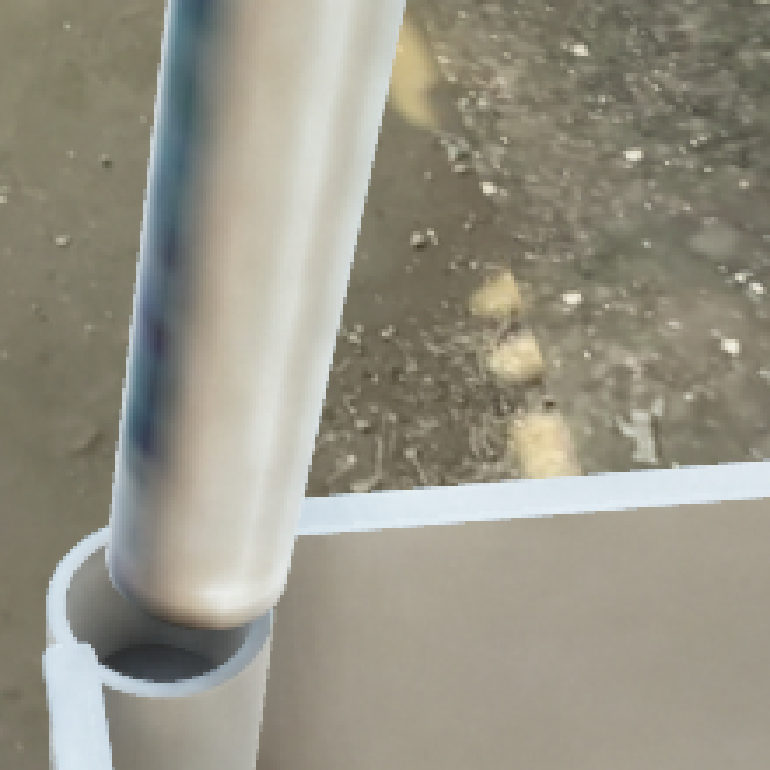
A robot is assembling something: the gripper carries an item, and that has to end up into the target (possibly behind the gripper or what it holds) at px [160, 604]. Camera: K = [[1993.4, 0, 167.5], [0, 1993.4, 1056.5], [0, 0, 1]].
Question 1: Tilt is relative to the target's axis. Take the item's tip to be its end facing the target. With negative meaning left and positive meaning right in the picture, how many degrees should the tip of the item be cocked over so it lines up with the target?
4°
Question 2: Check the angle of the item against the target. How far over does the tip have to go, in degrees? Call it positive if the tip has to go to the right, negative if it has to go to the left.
+4°
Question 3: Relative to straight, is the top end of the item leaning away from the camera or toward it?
It leans 10 degrees away from the camera.
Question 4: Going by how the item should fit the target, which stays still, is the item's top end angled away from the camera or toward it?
The top end is angled 10 degrees away from the camera.
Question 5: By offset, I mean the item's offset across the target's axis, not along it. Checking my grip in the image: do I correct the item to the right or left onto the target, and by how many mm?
Left, 3 mm
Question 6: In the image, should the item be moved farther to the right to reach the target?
No
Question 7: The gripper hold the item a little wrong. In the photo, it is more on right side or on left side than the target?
Right side
